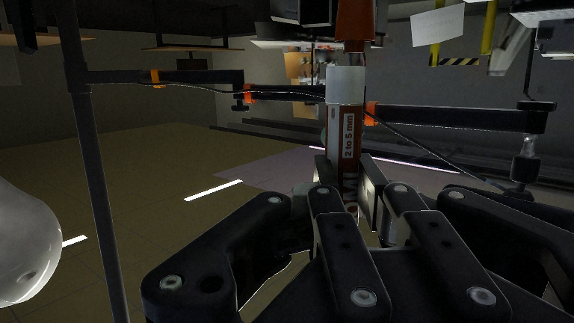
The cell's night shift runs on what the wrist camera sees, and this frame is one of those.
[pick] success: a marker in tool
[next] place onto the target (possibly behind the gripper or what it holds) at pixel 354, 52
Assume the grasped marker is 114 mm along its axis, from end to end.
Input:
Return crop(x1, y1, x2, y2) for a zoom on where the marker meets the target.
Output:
crop(290, 30, 390, 130)
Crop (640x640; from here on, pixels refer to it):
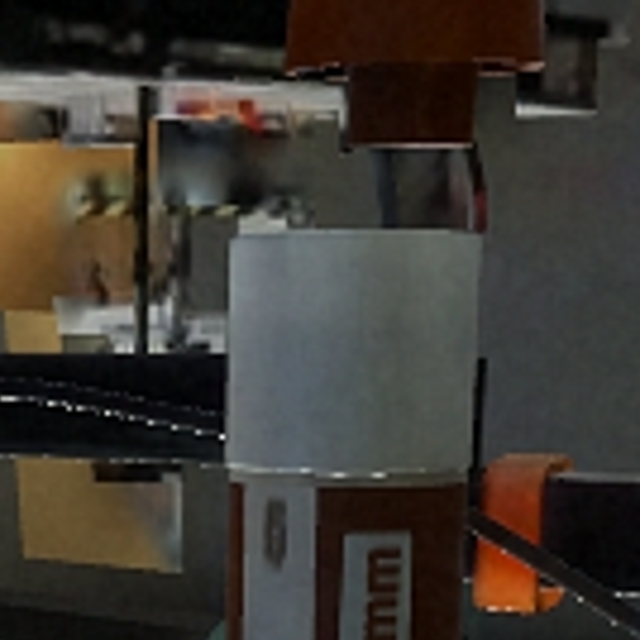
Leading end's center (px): [354, 234]
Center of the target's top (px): [410, 145]
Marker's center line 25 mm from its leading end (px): [344, 581]
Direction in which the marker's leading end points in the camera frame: [-0.01, -0.97, -0.23]
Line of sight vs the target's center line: 88 degrees
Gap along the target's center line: 6.2 mm
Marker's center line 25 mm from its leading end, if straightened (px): [344, 579]
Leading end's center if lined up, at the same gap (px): [407, 233]
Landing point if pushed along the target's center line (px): [357, 144]
